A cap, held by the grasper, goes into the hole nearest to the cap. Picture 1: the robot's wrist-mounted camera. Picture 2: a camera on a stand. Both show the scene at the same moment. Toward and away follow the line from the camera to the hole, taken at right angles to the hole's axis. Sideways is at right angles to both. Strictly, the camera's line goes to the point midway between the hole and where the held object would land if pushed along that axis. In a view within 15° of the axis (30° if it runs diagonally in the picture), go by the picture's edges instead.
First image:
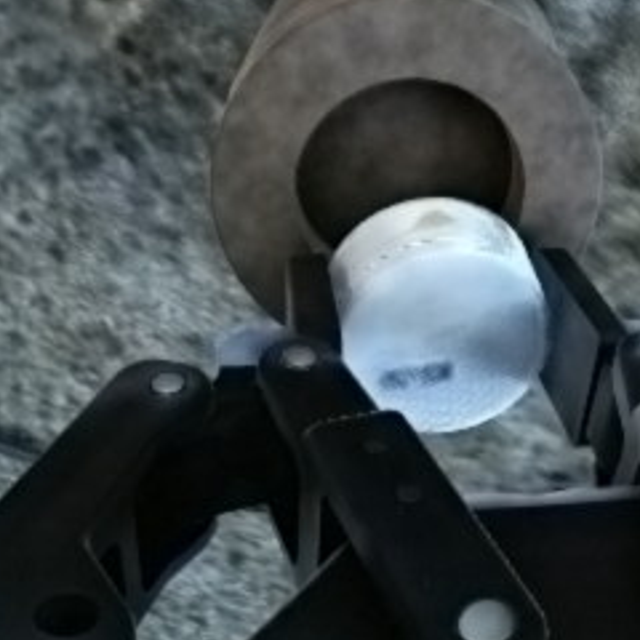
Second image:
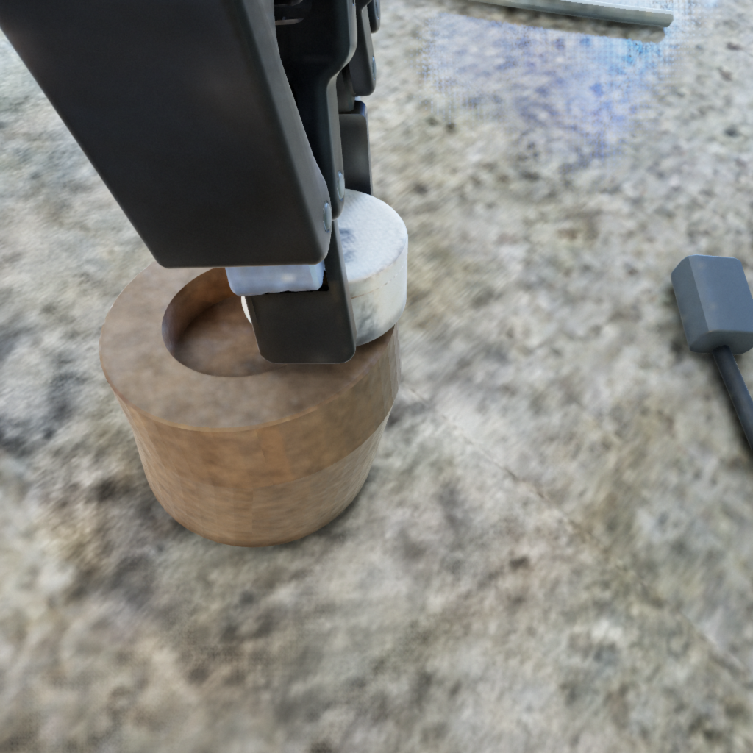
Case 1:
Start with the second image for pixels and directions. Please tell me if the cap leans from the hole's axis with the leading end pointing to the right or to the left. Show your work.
Leading end at (324, 294)
10 mm back along its center line: (323, 262)
If it were straight, that would be at (319, 263)
The difference has a component of 4.5 px to the right
At about 4.17 px/mm, that's 4.5 / 4.17 = 1.1 mm
Its tail end leans asin(1.1 / 10) = 6° that way, so its leading end points to the left
Answer: left
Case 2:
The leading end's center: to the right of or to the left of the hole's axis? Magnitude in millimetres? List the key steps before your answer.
Leading end at (324, 294), hole at (248, 312)
Gap along the axis ≈ 2.6 mm
Pushed straight in, it lands at (325, 302)
Its miss has a component of 78.0 px to the right
Scale that way ≈ 3.99 px/mm
Offset = 78.0 / 3.99 = 19.5 mm
Answer: right, 19.5 mm
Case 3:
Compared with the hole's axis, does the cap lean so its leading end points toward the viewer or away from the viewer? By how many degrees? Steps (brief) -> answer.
If it were straight, the cap would be seen about 49° from end-on
It's seen about 50° from end-on
Its tail end leans 50 - 49 = 1° away from the viewer, so its leading end points toward the viewer
Answer: toward, 1 degree
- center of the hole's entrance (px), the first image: (411, 192)
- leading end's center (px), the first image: (427, 292)
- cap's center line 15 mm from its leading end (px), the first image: (440, 337)
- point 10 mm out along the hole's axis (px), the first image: (417, 212)
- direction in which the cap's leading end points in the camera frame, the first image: [0.03, -0.55, 0.84]
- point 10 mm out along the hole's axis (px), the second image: (239, 282)
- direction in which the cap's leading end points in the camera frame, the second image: [-0.03, 0.69, 0.72]
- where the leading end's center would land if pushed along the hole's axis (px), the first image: (426, 286)
